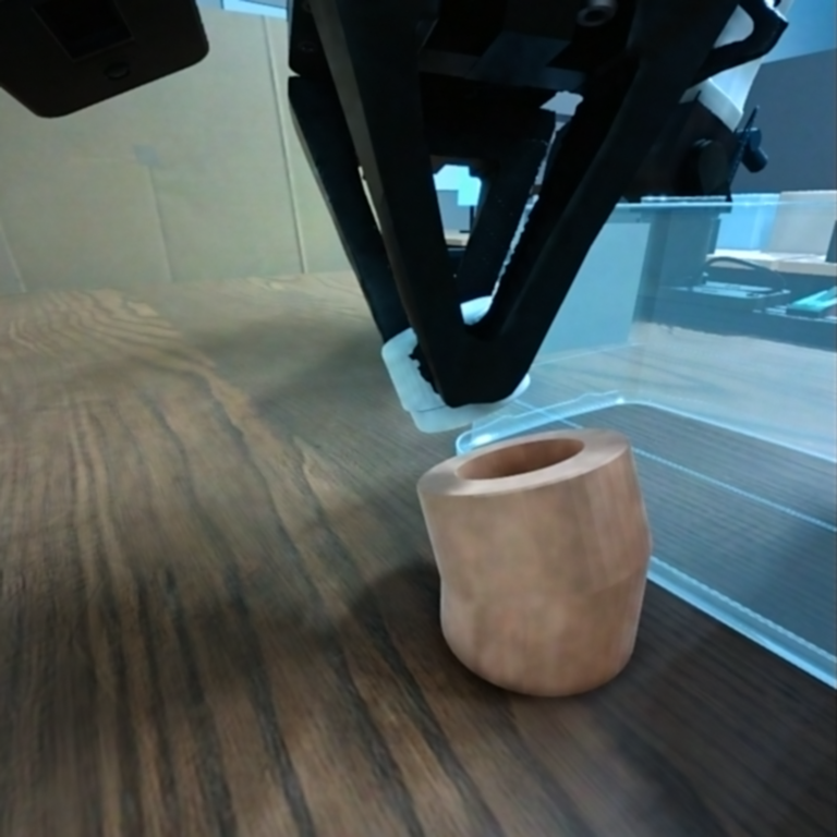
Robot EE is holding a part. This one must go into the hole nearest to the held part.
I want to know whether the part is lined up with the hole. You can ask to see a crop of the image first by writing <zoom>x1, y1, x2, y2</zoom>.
<zoom>310, 200, 650, 540</zoom>
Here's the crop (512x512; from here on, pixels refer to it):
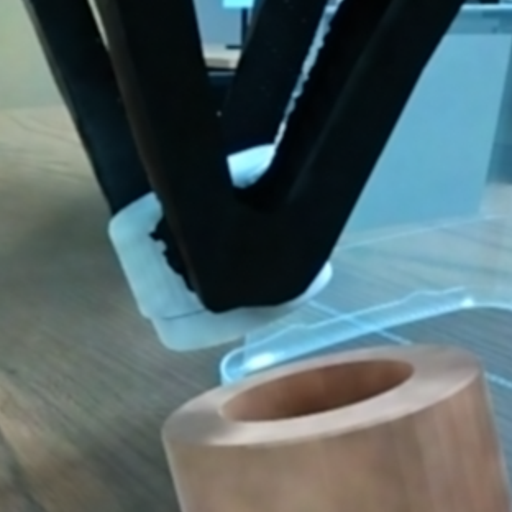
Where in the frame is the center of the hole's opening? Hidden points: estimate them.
(314, 388)
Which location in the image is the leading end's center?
(245, 306)
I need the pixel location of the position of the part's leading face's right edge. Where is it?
(332, 270)
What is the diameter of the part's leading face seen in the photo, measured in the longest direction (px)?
183 px
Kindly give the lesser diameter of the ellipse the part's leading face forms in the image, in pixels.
51 px
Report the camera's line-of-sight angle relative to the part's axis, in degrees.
74 degrees
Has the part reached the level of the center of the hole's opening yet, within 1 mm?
No
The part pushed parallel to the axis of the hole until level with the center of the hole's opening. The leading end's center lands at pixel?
(269, 399)
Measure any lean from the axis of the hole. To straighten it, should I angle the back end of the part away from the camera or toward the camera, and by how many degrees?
Away from the camera, 10 degrees
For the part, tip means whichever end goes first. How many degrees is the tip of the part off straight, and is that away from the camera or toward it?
10°, away from the camera
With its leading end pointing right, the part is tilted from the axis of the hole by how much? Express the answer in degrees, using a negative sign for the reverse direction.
9
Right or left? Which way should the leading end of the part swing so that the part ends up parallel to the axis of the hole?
Left
